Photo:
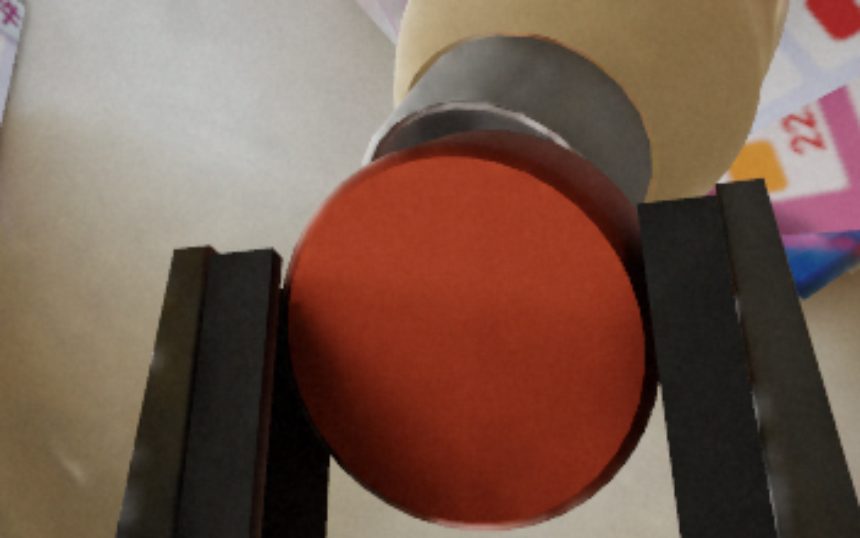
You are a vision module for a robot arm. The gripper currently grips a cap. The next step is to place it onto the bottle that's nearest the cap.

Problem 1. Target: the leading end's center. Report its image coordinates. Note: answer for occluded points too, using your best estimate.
(493, 295)

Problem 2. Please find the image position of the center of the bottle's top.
(485, 218)

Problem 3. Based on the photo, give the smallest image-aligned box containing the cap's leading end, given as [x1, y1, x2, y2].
[336, 129, 666, 463]

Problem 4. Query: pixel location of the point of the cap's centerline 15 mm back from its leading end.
(466, 326)

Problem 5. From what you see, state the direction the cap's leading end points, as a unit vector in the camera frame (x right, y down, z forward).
[0.31, 0.00, 0.95]

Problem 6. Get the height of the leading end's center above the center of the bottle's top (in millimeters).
11.3

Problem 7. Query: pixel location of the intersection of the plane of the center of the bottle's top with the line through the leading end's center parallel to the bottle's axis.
(520, 242)

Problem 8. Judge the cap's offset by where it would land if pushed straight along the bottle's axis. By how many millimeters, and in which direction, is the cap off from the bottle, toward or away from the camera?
0.7 mm away from the camera

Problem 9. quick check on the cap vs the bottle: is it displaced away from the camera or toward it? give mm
away from the camera, 0.7 mm

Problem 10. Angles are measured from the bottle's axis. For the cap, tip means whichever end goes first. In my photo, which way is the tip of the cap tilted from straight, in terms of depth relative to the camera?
Away from the camera
